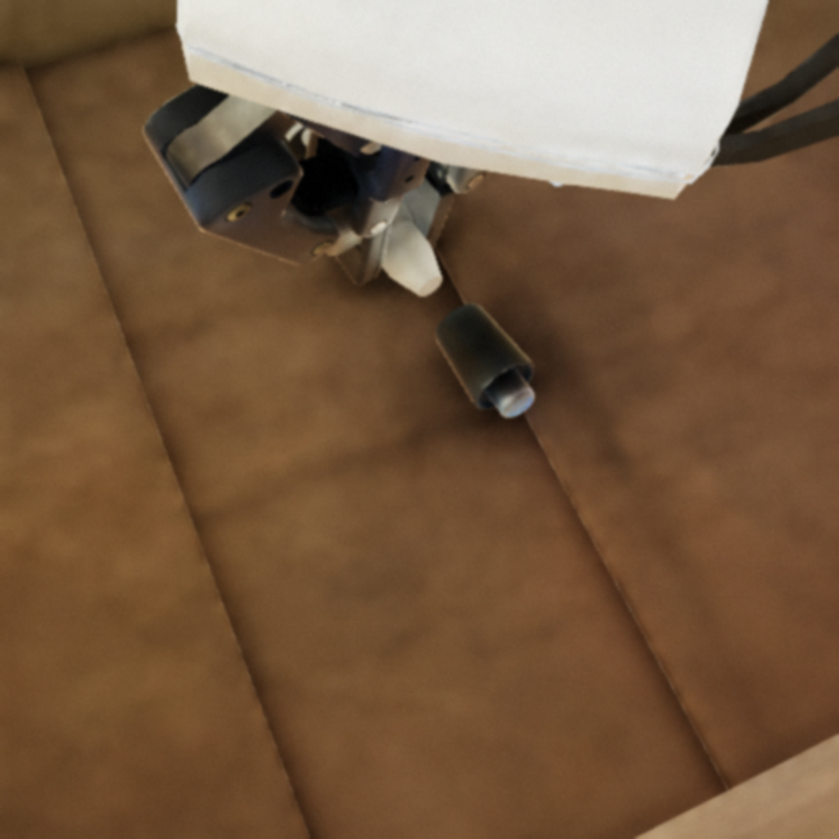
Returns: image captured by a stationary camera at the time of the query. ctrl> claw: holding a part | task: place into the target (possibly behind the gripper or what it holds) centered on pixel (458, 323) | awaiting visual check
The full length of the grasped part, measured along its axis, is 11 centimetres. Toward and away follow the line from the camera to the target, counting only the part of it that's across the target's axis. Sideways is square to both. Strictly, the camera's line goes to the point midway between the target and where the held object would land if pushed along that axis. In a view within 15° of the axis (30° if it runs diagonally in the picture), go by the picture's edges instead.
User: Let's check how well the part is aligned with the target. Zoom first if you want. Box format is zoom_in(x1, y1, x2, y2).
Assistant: zoom_in(330, 200, 520, 390)
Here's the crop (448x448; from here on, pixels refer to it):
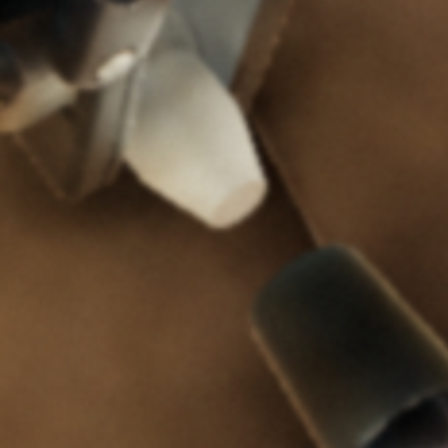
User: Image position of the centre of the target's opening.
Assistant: [304, 291]
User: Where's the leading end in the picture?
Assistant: [238, 204]
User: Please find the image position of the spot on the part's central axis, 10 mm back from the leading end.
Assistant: [190, 143]
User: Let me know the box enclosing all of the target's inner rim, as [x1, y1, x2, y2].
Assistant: [250, 246, 357, 335]
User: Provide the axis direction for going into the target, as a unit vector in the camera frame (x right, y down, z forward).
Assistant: [0.52, 0.75, -0.42]
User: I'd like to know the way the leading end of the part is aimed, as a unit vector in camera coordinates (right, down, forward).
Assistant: [0.57, 0.76, -0.32]
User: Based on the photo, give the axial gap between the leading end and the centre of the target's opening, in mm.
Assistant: 14 mm
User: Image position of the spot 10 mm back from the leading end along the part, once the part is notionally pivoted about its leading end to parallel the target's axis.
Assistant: [195, 145]
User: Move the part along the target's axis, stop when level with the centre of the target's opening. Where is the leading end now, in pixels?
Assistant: [303, 291]
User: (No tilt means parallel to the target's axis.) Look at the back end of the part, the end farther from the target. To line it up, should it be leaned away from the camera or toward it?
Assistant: Away
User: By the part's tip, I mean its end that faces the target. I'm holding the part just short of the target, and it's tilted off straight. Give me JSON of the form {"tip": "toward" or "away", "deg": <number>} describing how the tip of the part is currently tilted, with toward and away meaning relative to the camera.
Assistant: {"tip": "away", "deg": 6}
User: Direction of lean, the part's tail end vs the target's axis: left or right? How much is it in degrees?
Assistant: Left, 2 degrees
